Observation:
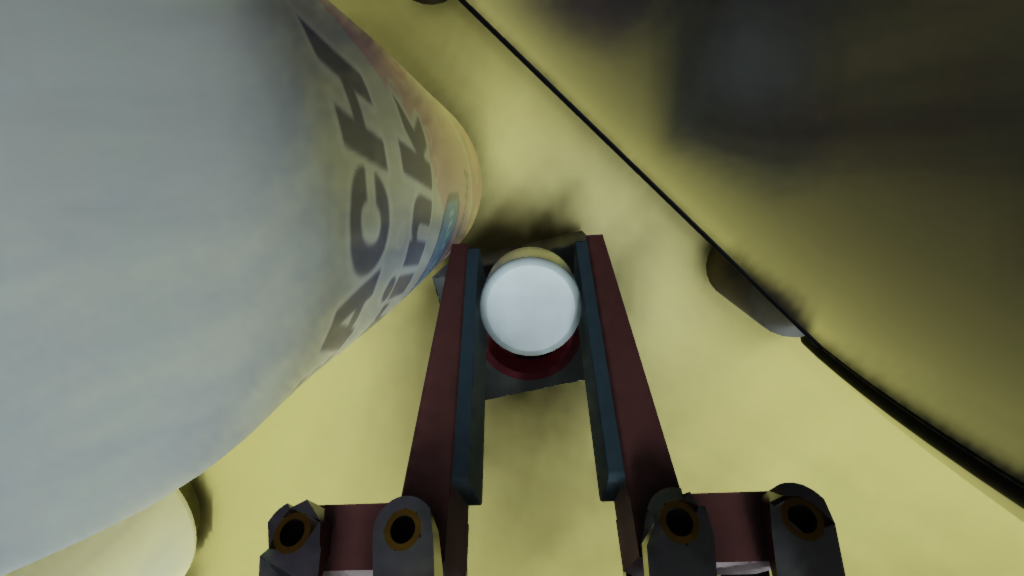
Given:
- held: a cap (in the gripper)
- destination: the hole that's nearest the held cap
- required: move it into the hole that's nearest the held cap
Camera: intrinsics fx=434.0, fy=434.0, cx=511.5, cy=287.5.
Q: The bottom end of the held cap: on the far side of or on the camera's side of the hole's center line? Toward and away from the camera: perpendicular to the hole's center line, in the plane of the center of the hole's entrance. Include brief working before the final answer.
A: Leading end at [530, 291], hole at [528, 331]
Gap along the axis ≈ 17.5 mm
Pushed straight in, it lands at [531, 278]
Its miss has a component of 52.7 px towards the camera
Scale that way ≈ 2.86 px/mm
Offset = 52.7 / 2.86 = 18.4 mm
So: Camera's side
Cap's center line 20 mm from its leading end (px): [530, 308]
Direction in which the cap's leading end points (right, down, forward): [0.04, -0.20, 0.98]
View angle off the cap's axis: 12 degrees
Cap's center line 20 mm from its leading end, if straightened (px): [529, 311]
